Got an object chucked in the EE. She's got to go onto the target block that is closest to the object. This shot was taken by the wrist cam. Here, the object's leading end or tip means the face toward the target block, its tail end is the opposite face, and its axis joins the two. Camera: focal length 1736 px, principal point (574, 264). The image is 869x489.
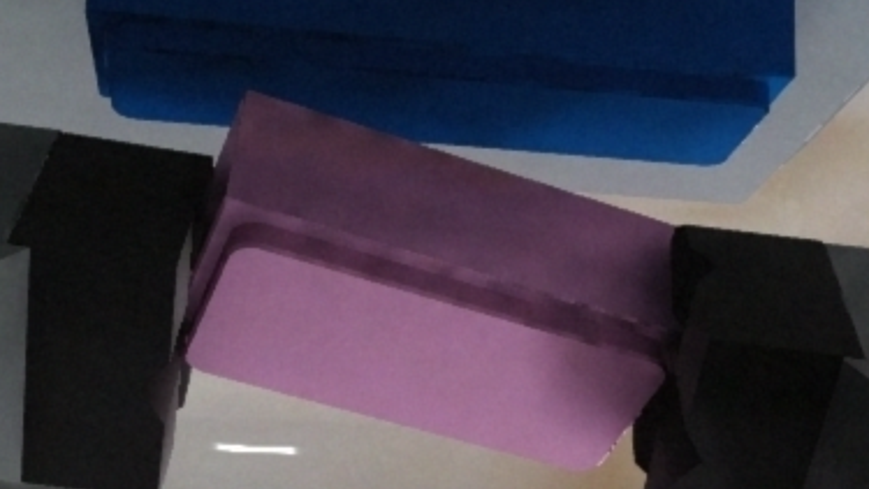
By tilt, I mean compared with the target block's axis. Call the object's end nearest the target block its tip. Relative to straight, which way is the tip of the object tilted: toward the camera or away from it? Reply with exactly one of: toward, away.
away

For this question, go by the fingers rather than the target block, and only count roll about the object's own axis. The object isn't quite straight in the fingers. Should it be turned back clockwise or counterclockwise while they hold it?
It should be turned back counterclockwise, 13 degrees.

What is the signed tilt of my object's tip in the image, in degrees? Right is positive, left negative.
2°

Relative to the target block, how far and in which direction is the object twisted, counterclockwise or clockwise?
It's twisted 12° clockwise.
